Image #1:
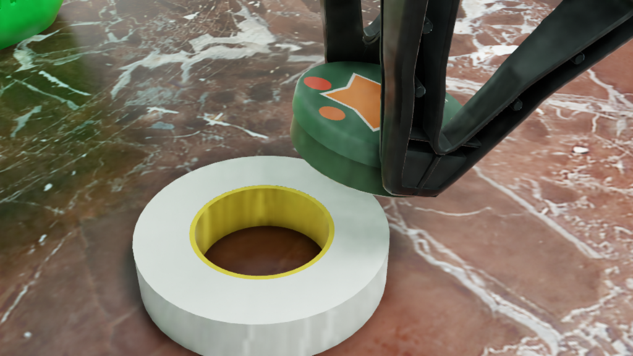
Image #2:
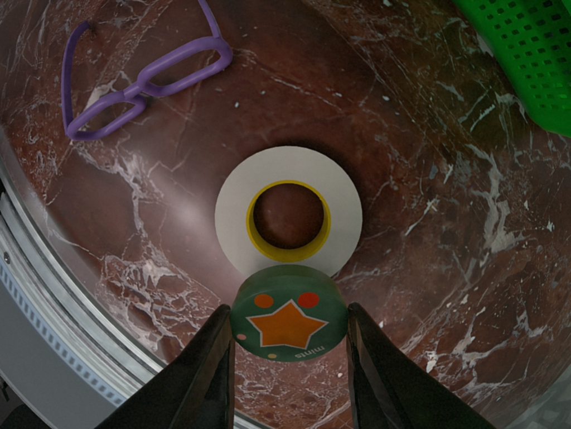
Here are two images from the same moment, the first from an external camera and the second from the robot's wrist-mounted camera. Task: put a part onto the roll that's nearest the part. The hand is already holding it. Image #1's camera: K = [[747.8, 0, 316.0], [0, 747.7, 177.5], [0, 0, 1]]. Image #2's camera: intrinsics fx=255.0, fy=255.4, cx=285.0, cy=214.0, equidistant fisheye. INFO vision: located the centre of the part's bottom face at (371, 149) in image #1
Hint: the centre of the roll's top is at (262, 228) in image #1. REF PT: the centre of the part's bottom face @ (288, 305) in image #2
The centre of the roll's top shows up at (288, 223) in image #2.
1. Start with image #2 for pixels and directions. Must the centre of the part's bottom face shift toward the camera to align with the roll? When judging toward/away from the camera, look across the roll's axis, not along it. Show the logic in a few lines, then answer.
Image #2: leading end at (288, 305), roll at (288, 223)
Image #1: leading end at (371, 149), roll at (262, 228)
Let g be the gap along the axis, d the offset away from image #2's camera, and s the offset to the right in image #2
s ≈ 0.6 mm
In image #2 it looks 35.6 mm out along the axis: 0.25 g + 0.97 d - 0.01 s = 35.6
In image #1 it looks 20.0 mm out along the axis: 0.76 g + 0.07 d + 0.64 s = 20.0
Solving: g = 23.0 mm, d = 30.8 mm
Answer: yes
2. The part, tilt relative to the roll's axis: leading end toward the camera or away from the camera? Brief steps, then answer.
If it were straight, the part would be seen about 33° from end-on
It's seen about 45° from end-on
Its tail end leans 45 - 33 = 12° away from the camera, so its leading end points toward the camera
Answer: toward
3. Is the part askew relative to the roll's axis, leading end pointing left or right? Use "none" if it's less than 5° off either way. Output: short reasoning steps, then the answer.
Leading end at (288, 305)
10 mm back along its center line: (289, 322)
If it were straight, that would be at (288, 318)
The difference has a component of 0.4 px right
At about 2.5 px/mm, that's 0.4 / 2.5 = 0.2 mm
Its tail end leans asin(0.2 / 10) = 1° that way, so its leading end points left
Answer: none
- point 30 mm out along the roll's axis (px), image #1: (258, 140)
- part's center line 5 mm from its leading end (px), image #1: (376, 134)
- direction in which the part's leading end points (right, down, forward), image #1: [-0.22, 0.82, 0.53]
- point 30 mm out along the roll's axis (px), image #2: (288, 243)
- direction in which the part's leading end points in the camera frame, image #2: [0.00, -0.42, 0.91]
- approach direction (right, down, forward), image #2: [0.02, -0.22, 0.98]
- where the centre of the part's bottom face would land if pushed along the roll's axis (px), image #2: (289, 281)
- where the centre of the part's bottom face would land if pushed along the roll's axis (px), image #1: (367, 214)
